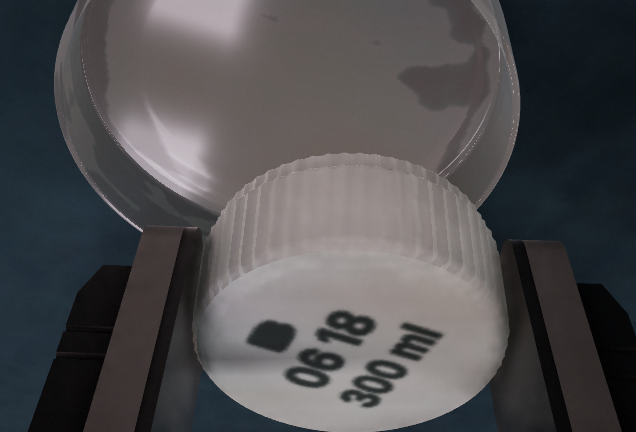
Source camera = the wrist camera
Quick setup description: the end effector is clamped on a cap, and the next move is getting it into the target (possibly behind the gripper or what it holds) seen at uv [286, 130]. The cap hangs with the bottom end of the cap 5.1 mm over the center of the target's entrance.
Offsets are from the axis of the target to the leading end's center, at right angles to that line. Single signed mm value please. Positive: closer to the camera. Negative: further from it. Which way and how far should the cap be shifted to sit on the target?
18.0
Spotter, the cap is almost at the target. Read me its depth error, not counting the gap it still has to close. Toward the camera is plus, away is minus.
-18.0 mm
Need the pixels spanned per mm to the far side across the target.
5.9
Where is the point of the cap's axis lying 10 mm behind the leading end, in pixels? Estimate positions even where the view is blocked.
[349, 310]
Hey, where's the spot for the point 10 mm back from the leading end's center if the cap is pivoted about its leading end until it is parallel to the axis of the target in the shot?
[348, 310]
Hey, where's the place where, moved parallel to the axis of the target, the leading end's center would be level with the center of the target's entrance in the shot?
[349, 229]
